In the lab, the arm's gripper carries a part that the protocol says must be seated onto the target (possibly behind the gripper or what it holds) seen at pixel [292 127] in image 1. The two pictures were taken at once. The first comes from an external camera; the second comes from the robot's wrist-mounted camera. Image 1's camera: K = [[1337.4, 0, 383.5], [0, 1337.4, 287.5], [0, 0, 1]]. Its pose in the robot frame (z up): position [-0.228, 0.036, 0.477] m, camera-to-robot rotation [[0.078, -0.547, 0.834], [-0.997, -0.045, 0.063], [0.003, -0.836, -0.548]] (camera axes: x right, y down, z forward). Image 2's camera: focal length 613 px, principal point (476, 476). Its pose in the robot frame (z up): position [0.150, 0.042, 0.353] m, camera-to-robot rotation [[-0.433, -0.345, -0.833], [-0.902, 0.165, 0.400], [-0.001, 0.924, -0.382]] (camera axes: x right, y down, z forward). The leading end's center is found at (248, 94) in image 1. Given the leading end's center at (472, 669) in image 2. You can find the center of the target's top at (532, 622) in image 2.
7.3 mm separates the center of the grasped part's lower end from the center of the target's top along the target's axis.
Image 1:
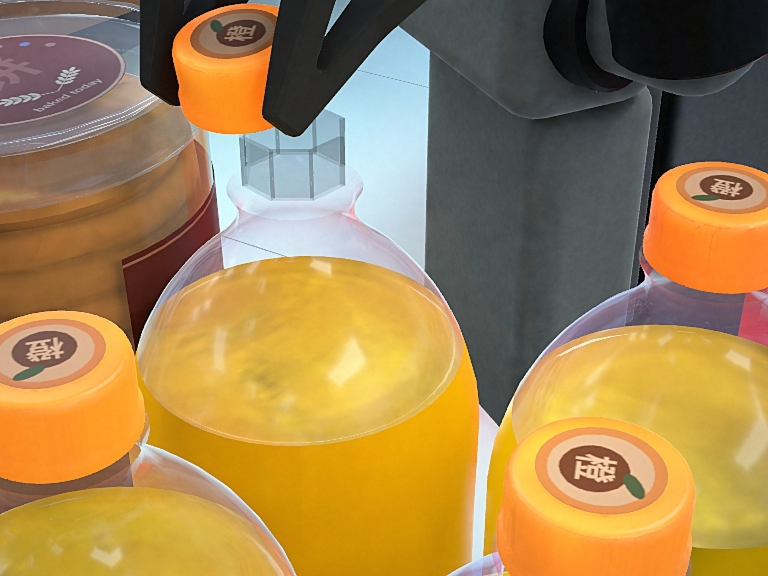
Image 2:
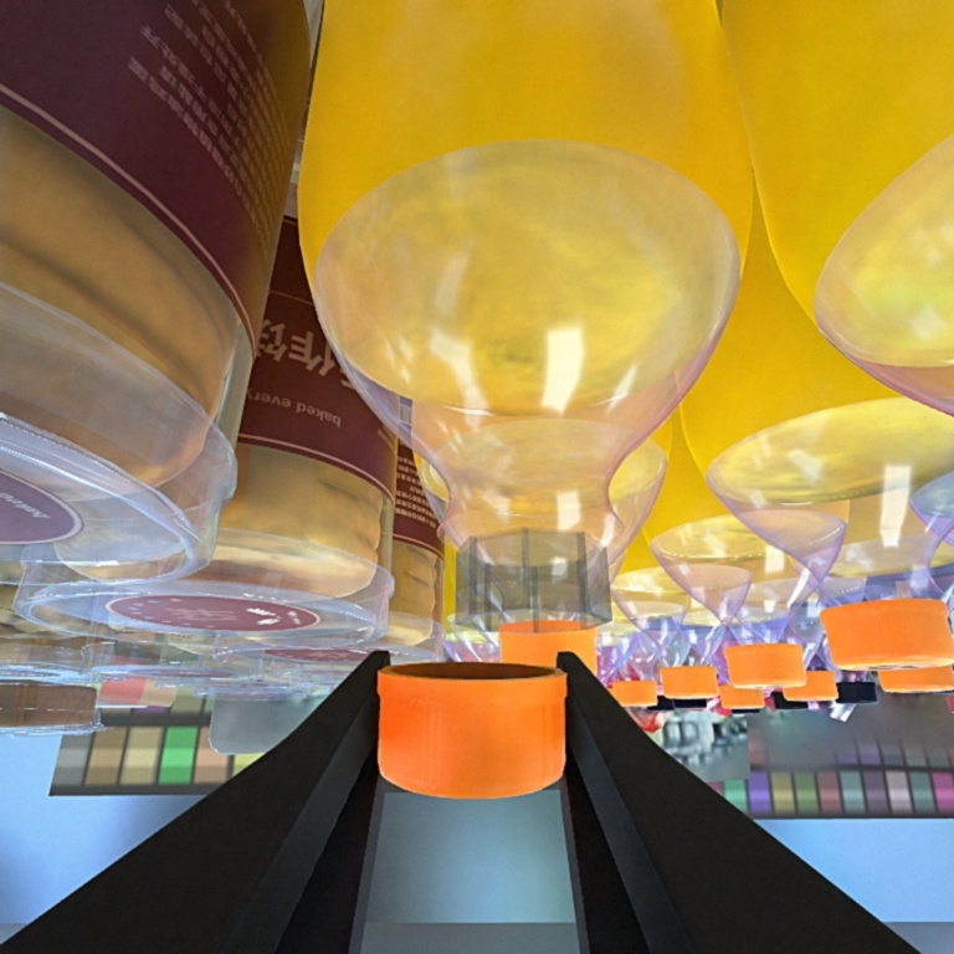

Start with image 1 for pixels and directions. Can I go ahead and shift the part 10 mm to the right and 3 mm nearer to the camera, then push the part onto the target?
No. Tilt the part's rear end 6.6° to the right and 8.3° further from the camera, pivoting on its leading end. Then make that move, and slide it straight on.
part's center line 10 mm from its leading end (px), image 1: (241, 57)
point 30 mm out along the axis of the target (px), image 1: (288, 5)
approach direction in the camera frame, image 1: [0.00, 0.84, 0.55]
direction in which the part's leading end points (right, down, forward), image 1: [0.10, 0.74, 0.67]
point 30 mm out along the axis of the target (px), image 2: (539, 827)
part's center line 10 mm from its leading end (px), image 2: (471, 733)
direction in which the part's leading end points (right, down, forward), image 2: [0.01, -0.98, 0.21]
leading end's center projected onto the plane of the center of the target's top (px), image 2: (472, 625)
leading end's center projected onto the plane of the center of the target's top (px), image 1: (250, 122)

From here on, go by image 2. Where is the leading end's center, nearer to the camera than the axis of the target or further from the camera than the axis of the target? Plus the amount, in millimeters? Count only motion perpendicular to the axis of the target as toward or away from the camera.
3 mm further
